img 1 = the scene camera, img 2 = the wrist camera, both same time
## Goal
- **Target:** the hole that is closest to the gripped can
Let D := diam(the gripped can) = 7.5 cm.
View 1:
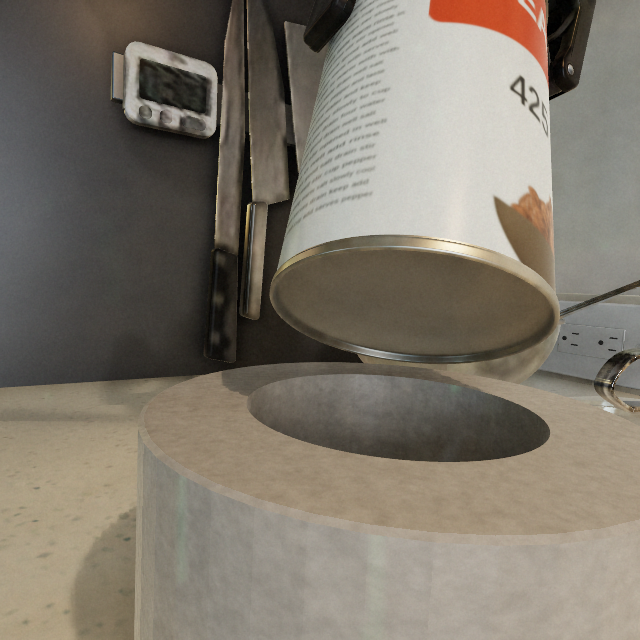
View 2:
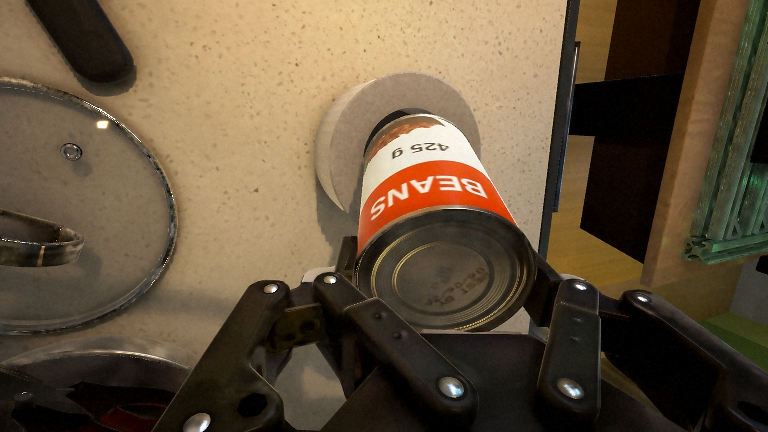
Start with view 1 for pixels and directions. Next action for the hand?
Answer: Swing the gripped can's rear end 2° to the left and 27° nearer to the camera, pivoting on its leading end. Move the gripped can 2.2 mm to the left and 5.3 mm nearer to the camera. Then push it straight in.
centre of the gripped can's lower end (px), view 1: (403, 321)
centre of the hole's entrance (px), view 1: (390, 404)
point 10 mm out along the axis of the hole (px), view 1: (392, 367)
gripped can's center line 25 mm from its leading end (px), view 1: (411, 243)
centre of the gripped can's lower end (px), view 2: (418, 168)
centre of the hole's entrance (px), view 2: (411, 161)
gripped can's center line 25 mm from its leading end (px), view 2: (421, 185)
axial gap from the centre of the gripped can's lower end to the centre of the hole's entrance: 21.9 mm
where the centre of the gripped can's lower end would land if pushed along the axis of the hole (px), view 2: (405, 164)
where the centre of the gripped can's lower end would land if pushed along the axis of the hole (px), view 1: (398, 399)
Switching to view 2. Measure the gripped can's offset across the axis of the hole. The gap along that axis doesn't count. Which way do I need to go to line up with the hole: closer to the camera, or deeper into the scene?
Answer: Deeper into the scene.
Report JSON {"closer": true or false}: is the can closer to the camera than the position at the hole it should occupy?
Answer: {"closer": true}
